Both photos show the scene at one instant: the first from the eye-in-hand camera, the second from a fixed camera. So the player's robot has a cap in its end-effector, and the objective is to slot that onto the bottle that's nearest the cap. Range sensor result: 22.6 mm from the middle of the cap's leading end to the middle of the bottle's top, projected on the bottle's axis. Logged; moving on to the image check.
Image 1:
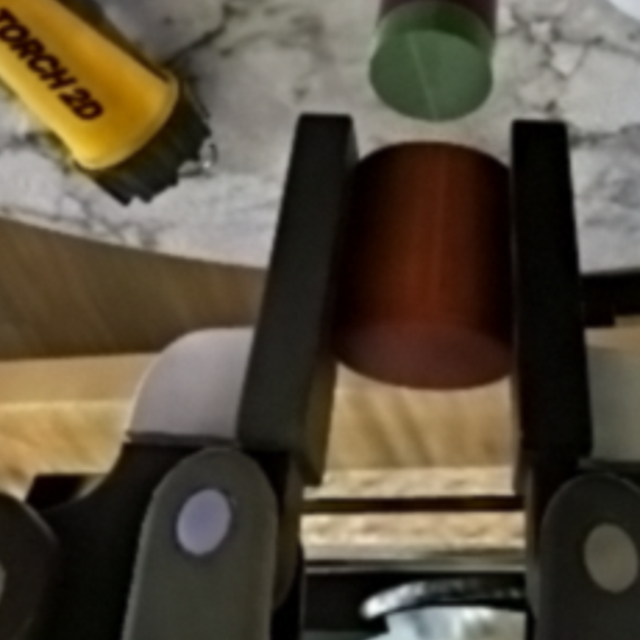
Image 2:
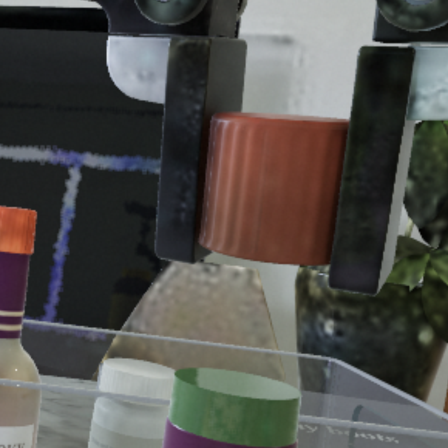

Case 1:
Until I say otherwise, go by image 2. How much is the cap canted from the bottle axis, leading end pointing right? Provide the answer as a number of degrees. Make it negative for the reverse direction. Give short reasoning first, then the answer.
Leading end at (271, 249)
20 mm back along its center line: (285, 128)
If it were straight, that would be at (287, 128)
The difference has a component of 1.7 px left
At about 6.45 px/mm, that's 1.7 / 6.45 = 0.3 mm
Its back end leans asin(0.3 / 20) = 1° that way, so its leading end points right
Answer: 1
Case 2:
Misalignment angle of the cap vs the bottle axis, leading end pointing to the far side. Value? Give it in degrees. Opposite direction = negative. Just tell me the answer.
9
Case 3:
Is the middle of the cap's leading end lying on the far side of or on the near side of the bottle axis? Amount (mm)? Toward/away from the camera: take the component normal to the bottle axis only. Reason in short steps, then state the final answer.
Image 2: leading end at (271, 249), bottle at (236, 382)
Image 1: leading end at (434, 186), bottle at (430, 78)
Let g be the gap along the axis, d the offset away from image 2's camera, and s the offset to the right in image 2
s ≈ 2.7 mm
In image 2 it looks 22.5 mm out along the axis: 0.98 g + 0.19 d = 22.5
In image 1 it looks 14.5 mm out along the axis: 0.71 g - 0.67 d - 0.21 s = 14.5
Solving: g = 22.7 mm, d = 1.5 mm
Answer: 1.5 mm to the far side
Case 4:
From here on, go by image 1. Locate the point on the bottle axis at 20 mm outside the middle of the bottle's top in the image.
(419, 179)
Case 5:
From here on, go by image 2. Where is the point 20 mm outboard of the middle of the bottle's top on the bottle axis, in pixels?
(252, 263)
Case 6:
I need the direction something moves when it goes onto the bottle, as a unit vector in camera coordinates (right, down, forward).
[-0.12, 0.99, 0.04]
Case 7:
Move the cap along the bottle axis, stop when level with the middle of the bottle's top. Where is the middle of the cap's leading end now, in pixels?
(253, 383)
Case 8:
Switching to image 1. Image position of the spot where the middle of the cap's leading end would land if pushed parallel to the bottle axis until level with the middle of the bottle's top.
(444, 70)
